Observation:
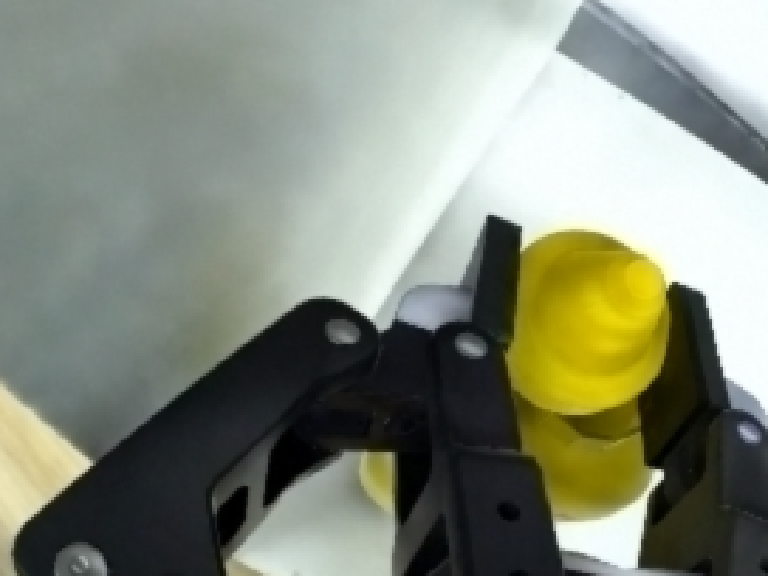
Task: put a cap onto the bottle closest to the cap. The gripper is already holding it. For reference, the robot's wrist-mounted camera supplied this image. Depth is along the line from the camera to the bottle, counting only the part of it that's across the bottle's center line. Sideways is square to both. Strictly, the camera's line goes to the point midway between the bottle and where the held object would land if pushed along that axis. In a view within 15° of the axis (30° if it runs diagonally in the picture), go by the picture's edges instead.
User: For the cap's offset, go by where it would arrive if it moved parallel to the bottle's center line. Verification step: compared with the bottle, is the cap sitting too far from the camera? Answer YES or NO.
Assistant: NO

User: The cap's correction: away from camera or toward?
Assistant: Away from the camera.

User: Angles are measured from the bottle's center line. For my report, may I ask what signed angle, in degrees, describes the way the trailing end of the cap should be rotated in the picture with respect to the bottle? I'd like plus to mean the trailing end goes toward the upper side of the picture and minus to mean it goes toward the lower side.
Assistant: +6°

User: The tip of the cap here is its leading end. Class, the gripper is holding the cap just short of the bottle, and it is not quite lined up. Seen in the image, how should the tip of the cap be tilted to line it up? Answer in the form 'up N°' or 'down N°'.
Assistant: down 6°

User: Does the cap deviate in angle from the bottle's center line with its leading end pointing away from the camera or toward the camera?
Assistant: Away

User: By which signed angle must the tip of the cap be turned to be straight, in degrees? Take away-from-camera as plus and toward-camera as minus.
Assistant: -9°

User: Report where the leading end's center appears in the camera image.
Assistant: [571, 328]

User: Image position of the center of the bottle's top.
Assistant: [602, 376]

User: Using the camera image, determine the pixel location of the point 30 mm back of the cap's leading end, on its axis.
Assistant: [631, 287]

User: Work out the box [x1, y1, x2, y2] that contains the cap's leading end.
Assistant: [485, 246, 648, 415]

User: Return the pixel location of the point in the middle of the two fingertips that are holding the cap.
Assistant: [581, 283]

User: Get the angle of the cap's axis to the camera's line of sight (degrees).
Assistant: 26 deg

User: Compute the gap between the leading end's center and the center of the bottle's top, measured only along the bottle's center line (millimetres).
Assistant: 11.8 mm

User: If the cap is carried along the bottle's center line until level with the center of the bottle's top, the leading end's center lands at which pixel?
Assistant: [550, 348]
